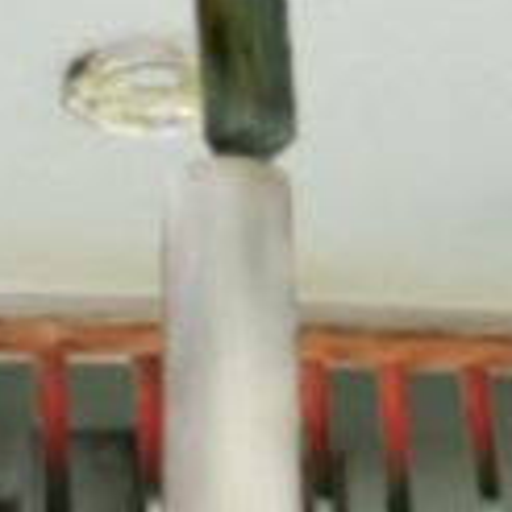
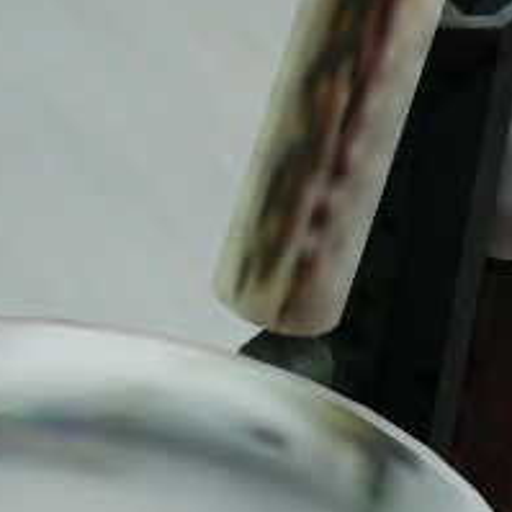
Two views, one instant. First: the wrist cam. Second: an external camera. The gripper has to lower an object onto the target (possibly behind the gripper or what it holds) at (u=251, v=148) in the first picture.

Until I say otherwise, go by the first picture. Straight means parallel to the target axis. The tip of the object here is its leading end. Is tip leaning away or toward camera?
away
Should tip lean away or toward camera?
toward
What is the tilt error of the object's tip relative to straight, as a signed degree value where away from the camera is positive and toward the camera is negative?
+8°
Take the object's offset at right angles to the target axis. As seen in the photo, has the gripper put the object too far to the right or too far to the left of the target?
It has put it too far to the left.
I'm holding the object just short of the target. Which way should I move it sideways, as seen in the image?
Right.
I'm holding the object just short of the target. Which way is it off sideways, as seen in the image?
Left.
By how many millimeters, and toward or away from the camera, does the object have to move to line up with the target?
1.6 mm toward the camera.
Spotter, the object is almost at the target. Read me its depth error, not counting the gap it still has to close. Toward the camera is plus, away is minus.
-1.6 mm
